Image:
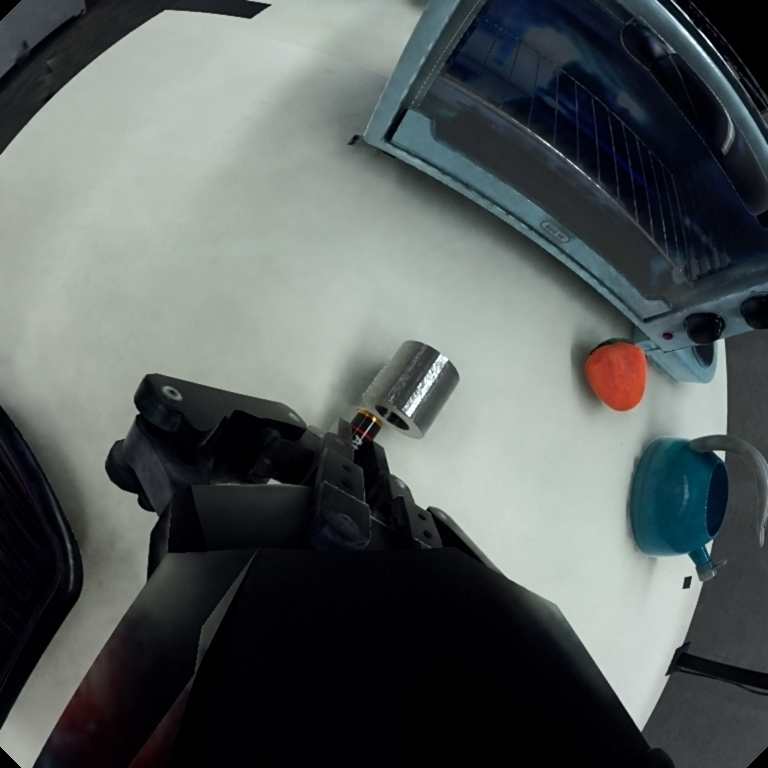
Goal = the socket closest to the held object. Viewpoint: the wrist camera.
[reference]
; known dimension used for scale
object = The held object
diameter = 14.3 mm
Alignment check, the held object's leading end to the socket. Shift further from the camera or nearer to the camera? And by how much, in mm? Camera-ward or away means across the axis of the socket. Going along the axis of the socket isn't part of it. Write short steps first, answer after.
Leading end at (371, 417), socket at (392, 418)
Gap along the axis ≈ 4.5 mm
Pushed straight in, it lands at (376, 409)
Its miss has a component of 2.1 px further from the camera
Scale that way ≈ 0.53 px/mm
Offset = 2.1 / 0.53 = 4.0 mm
Answer: nearer, 4.0 mm
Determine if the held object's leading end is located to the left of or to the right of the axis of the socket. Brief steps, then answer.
Leading end at (371, 417), socket at (392, 418)
Gap along the axis ≈ 4.5 mm
Pushed straight in, it lands at (376, 409)
Its miss has a component of 17.1 px to the left
Scale that way ≈ 2.09 px/mm
Offset = 17.1 / 2.09 = 8.2 mm
Answer: left
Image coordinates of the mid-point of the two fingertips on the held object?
(348, 449)
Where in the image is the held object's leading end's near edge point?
(373, 414)
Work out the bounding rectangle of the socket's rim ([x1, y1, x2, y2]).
[375, 405, 409, 430]
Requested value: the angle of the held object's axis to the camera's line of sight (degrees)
77°
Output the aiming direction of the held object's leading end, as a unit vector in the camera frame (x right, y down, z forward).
[0.55, -0.77, 0.32]
